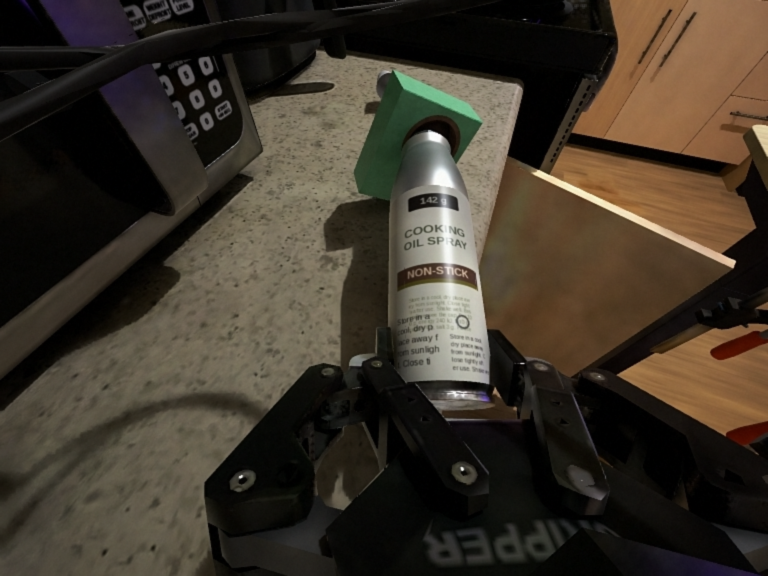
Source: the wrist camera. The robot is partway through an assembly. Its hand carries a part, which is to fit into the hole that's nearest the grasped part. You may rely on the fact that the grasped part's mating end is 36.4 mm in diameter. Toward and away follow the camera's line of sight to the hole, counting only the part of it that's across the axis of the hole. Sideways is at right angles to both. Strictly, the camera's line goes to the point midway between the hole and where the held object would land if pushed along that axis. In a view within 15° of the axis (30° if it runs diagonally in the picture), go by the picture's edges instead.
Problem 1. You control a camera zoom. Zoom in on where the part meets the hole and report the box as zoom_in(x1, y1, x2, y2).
zoom_in(350, 70, 600, 320)
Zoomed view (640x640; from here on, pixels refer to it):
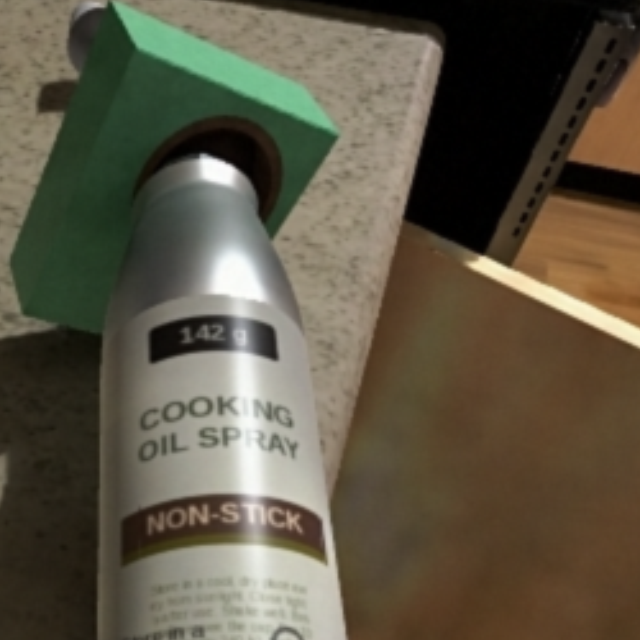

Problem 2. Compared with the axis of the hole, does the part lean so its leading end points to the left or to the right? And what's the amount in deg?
15° right

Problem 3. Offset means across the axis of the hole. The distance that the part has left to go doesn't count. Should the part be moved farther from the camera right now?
Yes

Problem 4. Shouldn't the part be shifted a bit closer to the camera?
No

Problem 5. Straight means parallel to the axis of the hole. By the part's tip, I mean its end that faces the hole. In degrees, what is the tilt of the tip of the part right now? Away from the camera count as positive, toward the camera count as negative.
-2°

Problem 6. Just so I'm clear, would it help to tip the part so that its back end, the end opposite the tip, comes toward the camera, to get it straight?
Yes

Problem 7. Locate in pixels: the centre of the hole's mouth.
(207, 196)

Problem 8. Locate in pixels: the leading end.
(192, 190)

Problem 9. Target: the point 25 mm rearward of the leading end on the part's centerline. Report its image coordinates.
(196, 251)

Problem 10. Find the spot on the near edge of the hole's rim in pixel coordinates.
(179, 142)

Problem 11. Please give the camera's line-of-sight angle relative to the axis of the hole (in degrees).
36

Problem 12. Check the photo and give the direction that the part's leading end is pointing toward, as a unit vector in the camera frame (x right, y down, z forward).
[0.02, -0.90, 0.44]

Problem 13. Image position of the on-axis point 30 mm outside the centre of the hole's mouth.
(237, 253)

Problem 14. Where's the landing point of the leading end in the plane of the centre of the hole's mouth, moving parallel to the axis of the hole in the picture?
(188, 182)

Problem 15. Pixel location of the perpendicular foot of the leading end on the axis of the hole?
(211, 204)

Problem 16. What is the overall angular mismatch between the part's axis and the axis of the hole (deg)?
15
